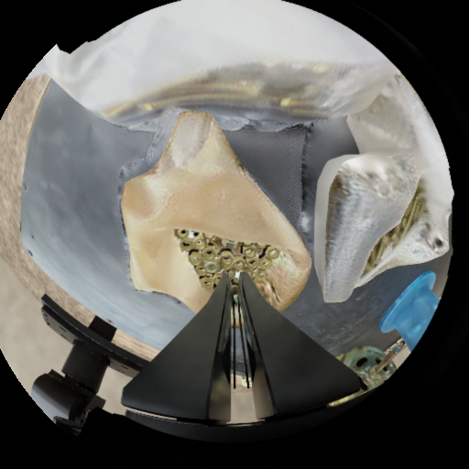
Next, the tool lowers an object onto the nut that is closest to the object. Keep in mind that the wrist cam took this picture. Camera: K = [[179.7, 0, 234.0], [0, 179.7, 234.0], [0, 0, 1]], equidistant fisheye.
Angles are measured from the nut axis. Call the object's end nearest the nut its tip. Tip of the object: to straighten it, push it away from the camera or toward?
Toward

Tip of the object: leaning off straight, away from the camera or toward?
Away

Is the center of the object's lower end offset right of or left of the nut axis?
Right

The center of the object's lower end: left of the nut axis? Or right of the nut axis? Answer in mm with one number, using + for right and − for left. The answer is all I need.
3

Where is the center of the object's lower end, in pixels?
(234, 285)

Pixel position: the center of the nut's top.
(229, 273)

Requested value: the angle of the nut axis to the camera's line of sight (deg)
39°

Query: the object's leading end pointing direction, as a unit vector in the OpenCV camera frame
[-0.03, -0.28, 0.96]

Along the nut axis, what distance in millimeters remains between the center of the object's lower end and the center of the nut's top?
11 mm

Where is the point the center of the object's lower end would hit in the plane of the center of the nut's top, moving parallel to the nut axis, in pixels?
(233, 273)
